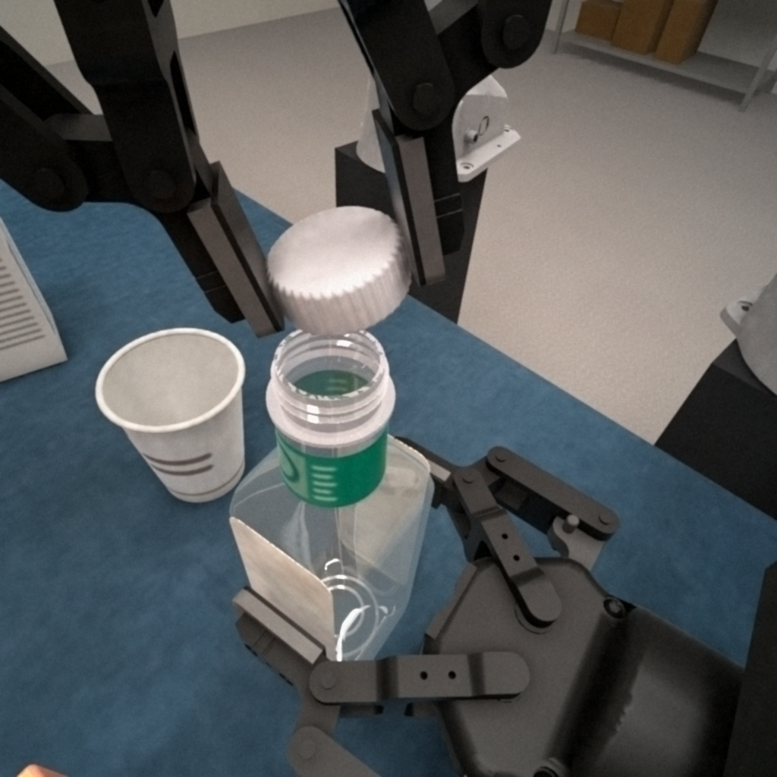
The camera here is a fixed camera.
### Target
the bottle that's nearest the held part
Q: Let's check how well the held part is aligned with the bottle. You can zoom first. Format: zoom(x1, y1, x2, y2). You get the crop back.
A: zoom(220, 160, 490, 430)
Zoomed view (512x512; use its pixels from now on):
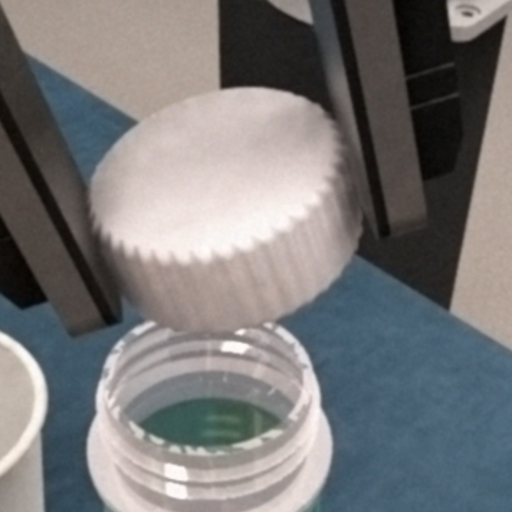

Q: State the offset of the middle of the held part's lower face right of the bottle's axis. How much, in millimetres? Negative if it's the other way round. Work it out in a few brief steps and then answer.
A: Bottom at [237, 241], bottle at [208, 375]
Gap along the axis ≈ 13.1 mm
Pushed straight on, it lands at [238, 310]
Its miss has a component of 31.1 px right
Scale that way ≈ 6.75 px/mm
Offset = 31.1 / 6.75 = 4.6 mm
So: 4.6

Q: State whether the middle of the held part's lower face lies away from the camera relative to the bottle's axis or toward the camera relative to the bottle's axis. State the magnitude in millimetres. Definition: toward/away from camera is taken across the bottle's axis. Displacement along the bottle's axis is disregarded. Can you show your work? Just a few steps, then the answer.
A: Bottom at [237, 241], bottle at [208, 375]
Gap along the axis ≈ 13.1 mm
Pushed straight on, it lands at [238, 310]
Its miss has a component of 64.5 px away from the camera
Scale that way ≈ 4.58 px/mm
Offset = 64.5 / 4.58 = 14.1 mm
So: Away, 14.1 mm

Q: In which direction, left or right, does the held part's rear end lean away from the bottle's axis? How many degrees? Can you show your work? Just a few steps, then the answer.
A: Bottom at [237, 241]
10 mm back along its center line: [218, 187]
If it were straight, that would be at [237, 182]
The difference has a component of 18.9 px left
At about 7.35 px/mm, that's 18.9 / 7.35 = 2.6 mm
Its rear end leans asin(2.6 / 10) = 15° that way, so its bottom points right
So: Left, 15 deg

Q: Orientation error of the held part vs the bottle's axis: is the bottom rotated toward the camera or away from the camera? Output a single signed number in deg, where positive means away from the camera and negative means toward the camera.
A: 4

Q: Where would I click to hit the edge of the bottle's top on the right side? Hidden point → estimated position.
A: [313, 374]

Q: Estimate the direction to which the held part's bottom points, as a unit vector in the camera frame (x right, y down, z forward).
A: [0.20, 0.60, 0.78]
